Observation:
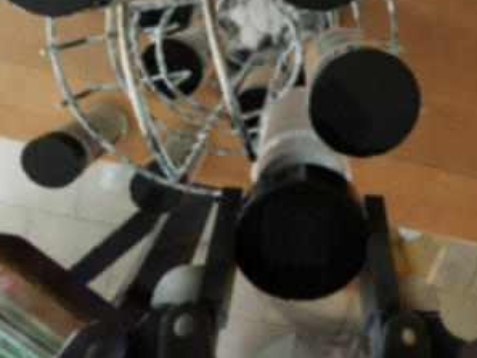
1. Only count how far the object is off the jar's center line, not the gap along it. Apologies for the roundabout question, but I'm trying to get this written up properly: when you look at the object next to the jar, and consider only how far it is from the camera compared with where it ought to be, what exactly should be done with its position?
Move it farther from the camera
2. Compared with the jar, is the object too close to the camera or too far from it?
Too close
